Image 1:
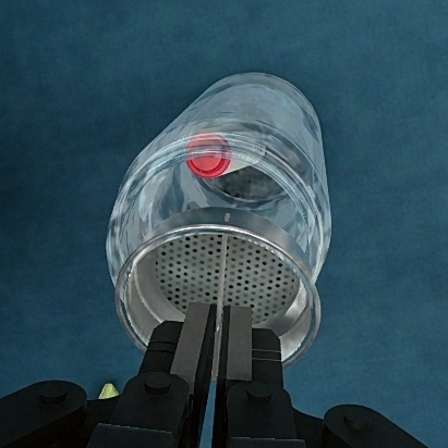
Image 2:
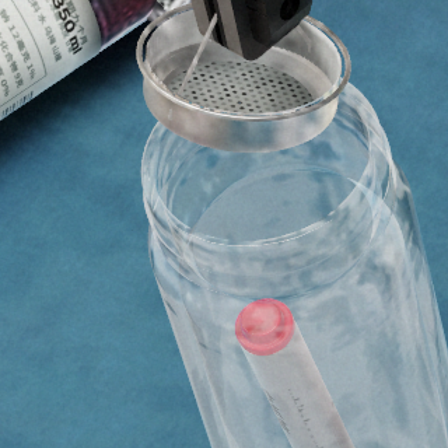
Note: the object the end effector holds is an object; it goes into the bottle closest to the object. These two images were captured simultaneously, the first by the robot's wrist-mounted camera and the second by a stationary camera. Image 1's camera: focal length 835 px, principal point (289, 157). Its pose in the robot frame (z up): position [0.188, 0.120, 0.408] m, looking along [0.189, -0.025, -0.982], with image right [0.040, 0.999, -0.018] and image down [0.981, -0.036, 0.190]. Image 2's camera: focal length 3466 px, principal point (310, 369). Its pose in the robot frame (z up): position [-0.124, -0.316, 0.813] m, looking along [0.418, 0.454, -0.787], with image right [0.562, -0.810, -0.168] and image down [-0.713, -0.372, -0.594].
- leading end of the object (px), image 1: (224, 274)
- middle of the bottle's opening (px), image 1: (212, 252)
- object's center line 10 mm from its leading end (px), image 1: (219, 300)
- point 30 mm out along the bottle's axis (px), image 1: (199, 290)
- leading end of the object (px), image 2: (239, 104)
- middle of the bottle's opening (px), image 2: (260, 152)
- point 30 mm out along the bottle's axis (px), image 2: (237, 70)
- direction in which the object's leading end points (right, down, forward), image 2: [-0.09, 0.78, 0.62]
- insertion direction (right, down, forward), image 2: [0.17, 0.59, 0.79]
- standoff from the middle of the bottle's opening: 13.7 mm
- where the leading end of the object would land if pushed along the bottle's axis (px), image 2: (250, 141)
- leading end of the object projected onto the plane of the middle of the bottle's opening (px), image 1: (229, 258)

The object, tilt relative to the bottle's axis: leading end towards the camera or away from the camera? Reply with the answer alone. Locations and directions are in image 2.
towards

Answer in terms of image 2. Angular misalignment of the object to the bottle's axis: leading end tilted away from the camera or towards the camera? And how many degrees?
11.2 degrees towards

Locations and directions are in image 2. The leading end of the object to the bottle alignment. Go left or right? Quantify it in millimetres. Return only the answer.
1.7 mm right

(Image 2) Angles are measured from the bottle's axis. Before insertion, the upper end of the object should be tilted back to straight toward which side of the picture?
Left

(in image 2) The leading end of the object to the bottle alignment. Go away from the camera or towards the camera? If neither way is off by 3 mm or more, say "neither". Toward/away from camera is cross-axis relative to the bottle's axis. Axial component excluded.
towards

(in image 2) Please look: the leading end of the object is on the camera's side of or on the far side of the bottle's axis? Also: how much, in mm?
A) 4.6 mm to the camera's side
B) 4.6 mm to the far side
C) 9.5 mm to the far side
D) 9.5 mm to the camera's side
B
